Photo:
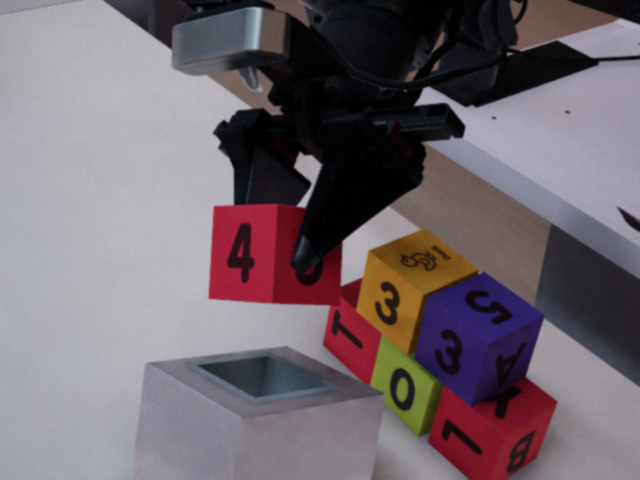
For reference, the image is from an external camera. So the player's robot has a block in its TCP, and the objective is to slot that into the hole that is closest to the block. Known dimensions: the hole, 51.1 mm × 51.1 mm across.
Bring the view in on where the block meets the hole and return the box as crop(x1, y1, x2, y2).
crop(100, 90, 430, 420)
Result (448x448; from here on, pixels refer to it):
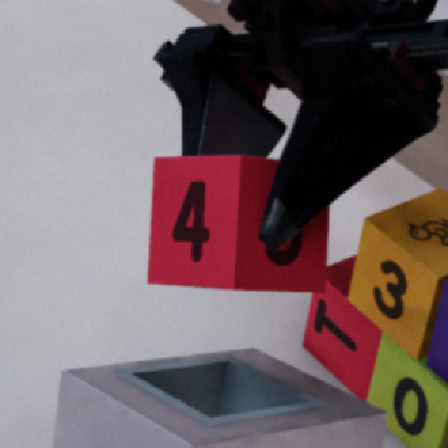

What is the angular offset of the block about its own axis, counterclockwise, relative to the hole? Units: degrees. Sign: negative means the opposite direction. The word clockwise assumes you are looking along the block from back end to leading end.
+2

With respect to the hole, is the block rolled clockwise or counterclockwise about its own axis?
counterclockwise

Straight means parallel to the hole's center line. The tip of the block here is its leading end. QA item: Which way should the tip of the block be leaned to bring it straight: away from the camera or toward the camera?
The tip should be leaned 13° away from the camera.

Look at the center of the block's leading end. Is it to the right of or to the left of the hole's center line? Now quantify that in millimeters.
right, 0.7 mm

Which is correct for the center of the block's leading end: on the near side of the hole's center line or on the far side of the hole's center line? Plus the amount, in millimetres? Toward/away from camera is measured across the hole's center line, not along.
near side, 0.3 mm

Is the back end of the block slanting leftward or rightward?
It slants leftward.

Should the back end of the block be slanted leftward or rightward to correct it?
It should be slanted rightward.

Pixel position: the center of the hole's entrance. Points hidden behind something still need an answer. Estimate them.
(219, 387)

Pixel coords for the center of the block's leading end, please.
(236, 288)

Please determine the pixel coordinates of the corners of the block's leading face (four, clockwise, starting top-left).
(146, 283), (238, 286), (325, 292), (233, 290)

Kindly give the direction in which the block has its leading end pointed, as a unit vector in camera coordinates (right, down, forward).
[-0.05, 1.00, -0.04]

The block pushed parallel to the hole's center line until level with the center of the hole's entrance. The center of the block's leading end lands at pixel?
(221, 388)

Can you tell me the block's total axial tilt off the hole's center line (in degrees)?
14°
